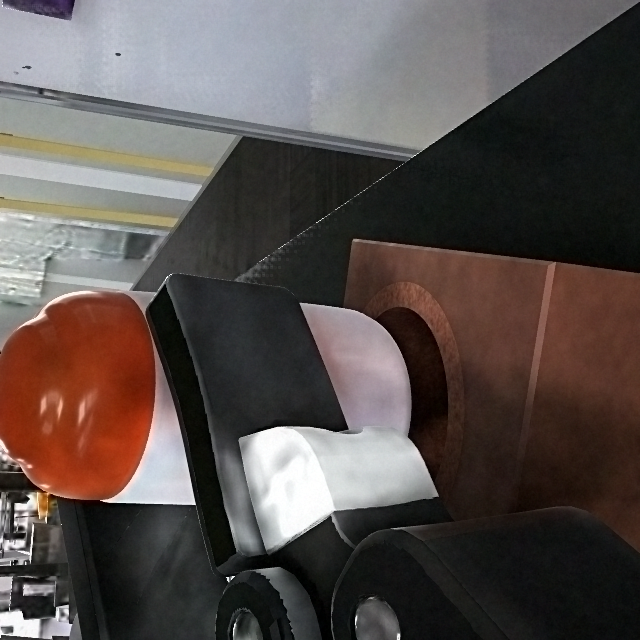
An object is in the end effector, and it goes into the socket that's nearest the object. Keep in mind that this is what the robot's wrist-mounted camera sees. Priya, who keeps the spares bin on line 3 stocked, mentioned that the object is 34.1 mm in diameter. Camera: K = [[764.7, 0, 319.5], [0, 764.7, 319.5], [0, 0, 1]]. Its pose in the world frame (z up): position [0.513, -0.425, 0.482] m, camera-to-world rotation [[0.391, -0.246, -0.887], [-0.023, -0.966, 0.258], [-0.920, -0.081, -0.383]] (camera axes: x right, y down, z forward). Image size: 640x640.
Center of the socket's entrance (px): (391, 410)
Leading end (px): (350, 406)
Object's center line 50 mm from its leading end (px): (82, 393)
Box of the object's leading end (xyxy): [295, 317, 417, 497]
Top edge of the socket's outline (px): (394, 306)
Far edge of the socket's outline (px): (347, 408)
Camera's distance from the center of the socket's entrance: 14.1 cm
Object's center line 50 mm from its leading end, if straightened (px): (56, 393)
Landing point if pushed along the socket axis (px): (392, 407)
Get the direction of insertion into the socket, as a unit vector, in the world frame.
[0.00, 0.00, -1.00]
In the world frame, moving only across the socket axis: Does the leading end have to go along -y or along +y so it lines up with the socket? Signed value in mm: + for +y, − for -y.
-0.4
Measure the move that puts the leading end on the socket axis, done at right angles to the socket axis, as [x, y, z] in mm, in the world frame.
[-0.2, -0.4, 0.0]
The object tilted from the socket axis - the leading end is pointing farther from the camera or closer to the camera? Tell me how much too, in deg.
Farther, 17 deg
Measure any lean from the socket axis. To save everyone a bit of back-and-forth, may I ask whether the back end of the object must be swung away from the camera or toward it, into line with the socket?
Away
